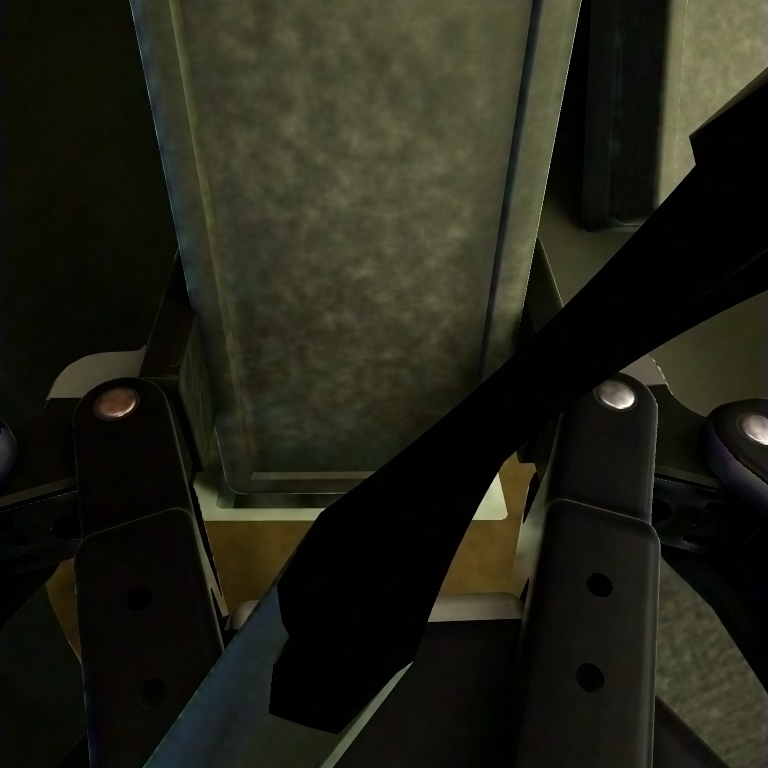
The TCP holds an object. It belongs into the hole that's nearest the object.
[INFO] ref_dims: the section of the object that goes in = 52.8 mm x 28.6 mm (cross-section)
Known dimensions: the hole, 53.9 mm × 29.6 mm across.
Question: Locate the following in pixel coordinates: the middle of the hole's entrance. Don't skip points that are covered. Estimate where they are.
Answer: [348, 456]

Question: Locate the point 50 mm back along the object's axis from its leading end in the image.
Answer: [357, 234]

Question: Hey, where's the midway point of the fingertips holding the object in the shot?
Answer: [357, 268]

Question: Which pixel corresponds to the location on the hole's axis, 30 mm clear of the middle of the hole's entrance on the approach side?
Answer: [348, 345]

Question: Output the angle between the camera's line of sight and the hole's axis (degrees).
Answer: 44 degrees

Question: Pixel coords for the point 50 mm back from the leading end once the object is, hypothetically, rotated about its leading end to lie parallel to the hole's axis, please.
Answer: [361, 235]

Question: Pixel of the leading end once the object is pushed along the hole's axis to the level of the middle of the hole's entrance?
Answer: [359, 457]

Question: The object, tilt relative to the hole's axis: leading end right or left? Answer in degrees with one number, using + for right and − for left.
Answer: 1

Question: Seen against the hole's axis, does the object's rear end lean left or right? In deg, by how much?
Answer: Left, 1 degree

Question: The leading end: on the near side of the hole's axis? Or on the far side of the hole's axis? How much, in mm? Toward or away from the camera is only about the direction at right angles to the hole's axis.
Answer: Near side, 0.5 mm

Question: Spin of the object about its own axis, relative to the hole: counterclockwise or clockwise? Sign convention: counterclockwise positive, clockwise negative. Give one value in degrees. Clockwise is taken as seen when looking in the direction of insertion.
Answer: 0

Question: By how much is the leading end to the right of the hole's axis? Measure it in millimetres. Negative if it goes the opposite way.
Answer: 2.3

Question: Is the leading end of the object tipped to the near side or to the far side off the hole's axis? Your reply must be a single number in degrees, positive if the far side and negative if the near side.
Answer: 0

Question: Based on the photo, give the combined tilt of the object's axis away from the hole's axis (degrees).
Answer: 1 degree
